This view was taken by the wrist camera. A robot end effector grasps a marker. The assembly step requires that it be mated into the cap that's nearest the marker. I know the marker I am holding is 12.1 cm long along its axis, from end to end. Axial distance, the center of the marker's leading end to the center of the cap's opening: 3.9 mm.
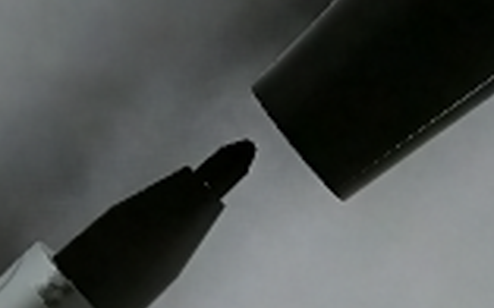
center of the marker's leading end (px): (253, 142)
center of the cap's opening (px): (297, 142)
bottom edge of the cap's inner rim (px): (339, 194)
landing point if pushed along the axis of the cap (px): (282, 119)
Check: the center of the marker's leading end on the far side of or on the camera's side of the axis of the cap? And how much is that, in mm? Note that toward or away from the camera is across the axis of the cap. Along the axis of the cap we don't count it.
Can't tell exactly from this view: somewhere between 2.0 mm to the camera's side and 14.0 mm to the far side. I'd look again from closer, or from another side.
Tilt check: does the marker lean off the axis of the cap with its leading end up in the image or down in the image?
up
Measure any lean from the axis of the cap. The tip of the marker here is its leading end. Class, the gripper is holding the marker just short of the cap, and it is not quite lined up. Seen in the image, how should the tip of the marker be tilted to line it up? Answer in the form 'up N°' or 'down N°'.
down 4°
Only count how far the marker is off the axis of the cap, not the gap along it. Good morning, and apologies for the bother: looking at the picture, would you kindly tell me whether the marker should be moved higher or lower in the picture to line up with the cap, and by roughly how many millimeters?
Lower, by 2.9 mm
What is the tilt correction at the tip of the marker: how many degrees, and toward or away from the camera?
11° toward the camera
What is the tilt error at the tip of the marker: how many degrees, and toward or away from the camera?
11° away from the camera
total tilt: 12°
